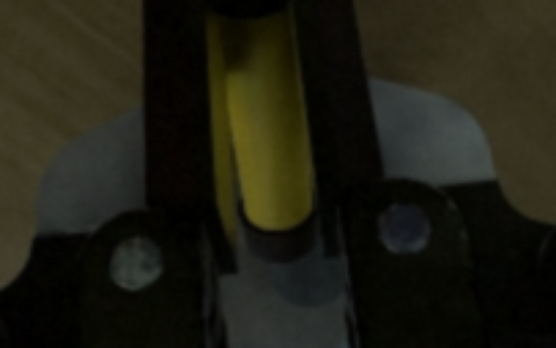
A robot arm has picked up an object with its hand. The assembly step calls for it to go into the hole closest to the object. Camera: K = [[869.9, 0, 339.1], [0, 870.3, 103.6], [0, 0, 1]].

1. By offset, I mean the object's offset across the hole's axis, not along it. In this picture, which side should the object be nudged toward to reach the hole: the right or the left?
It should be nudged toward the right.
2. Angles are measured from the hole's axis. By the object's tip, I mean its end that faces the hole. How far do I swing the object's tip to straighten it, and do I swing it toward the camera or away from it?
11.4°, away from the camera
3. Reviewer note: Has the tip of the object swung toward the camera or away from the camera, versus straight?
The tip has swung 11.4° toward the camera.
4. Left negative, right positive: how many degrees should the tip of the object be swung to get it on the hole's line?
6.2°
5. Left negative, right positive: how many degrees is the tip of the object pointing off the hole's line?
-6.2°
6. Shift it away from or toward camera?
Toward
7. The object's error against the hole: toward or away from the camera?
Away
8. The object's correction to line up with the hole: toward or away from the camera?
Toward
